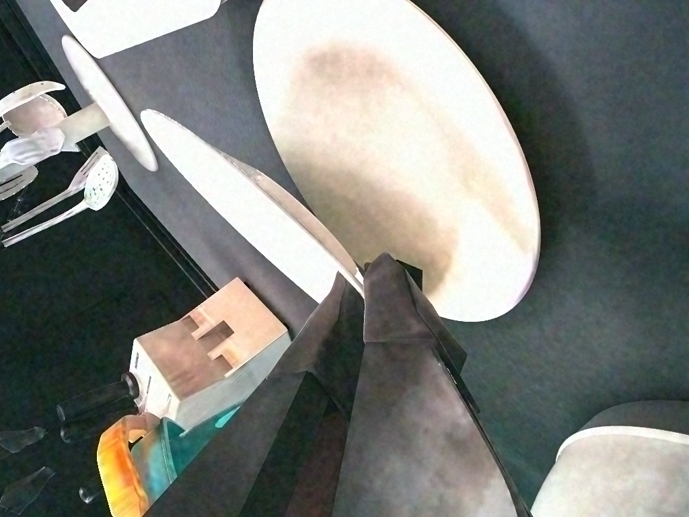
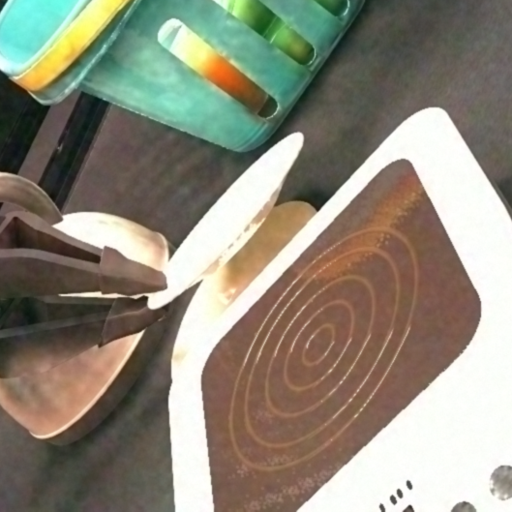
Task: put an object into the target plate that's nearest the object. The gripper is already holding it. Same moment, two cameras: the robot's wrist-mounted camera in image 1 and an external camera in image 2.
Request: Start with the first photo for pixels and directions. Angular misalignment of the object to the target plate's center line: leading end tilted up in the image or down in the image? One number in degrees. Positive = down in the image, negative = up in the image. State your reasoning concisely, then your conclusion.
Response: Leading end at x=296, y=224
10 mm back along its center line: x=273, y=248
If it were straight, that would be at x=270, y=243
The difference has a component of 6.5 px down in the image
At about 3.47 px/mm, that's 6.5 / 3.47 = 1.9 mm
Its back end leans asin(1.9 / 10) = 11° that way, so its leading end points up in the image
=> -11

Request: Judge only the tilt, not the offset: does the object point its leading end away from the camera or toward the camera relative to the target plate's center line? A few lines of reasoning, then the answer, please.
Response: If it were straight, the object would be seen about 72° from end-on
It's seen about 80° from end-on
Its back end leans 80 - 72 = 8° away from the camera, so its leading end points toward the camera
=> toward

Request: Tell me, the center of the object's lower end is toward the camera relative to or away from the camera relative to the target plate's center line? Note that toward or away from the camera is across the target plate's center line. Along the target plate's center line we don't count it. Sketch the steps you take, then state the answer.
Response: The first photo: leading end at x=296, y=224, target plate at x=368, y=176
The second photo: leading end at x=239, y=233, target plate at x=242, y=297
Let g be the gap along the axis, d the offset away from the first photo's camera, and s the offset downward in the first photo
s ≈ -0.9 mm
In the first photo it looks 25.2 mm out along the axis: 0.87 g + 0.49 d = 25.2
In the second photo it looks -22.1 mm across the axis (down is positive): -1.0 d + 0.09 s = -22.1
Solving: g = 16.6 mm, d = 22.0 mm
=> away
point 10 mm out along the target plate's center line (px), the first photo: x=340, y=196
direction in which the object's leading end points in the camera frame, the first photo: [0.65, -0.73, 0.19]
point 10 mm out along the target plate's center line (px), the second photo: x=223, y=285
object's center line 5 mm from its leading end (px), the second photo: x=231, y=225
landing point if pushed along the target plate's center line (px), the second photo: x=269, y=254
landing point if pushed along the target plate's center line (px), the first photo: x=338, y=194
